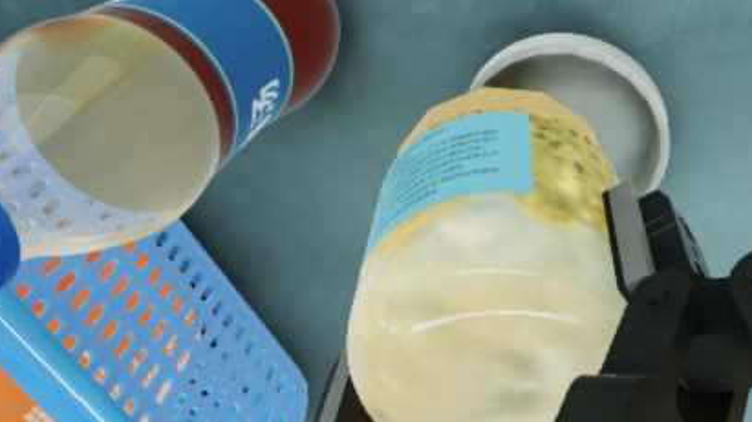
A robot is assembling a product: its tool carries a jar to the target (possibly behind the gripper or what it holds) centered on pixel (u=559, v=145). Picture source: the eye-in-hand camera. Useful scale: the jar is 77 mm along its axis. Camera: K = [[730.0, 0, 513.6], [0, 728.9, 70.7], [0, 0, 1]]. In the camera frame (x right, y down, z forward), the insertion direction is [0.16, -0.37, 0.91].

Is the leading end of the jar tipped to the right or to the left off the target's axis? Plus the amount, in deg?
10° left
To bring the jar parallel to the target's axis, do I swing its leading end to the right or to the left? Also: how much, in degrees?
10° right
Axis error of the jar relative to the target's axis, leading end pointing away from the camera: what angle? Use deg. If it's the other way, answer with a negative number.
-1
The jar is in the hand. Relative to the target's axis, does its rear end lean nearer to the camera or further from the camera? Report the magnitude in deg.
1° further
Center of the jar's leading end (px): [501, 180]
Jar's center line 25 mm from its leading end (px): [501, 234]
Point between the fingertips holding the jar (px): [506, 281]
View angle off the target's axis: 28°
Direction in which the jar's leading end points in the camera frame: [-0.02, -0.44, 0.90]
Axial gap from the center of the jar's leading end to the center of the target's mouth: 27 mm
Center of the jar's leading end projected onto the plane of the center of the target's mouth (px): [515, 139]
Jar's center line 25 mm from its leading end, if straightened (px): [485, 229]
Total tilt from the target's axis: 11°
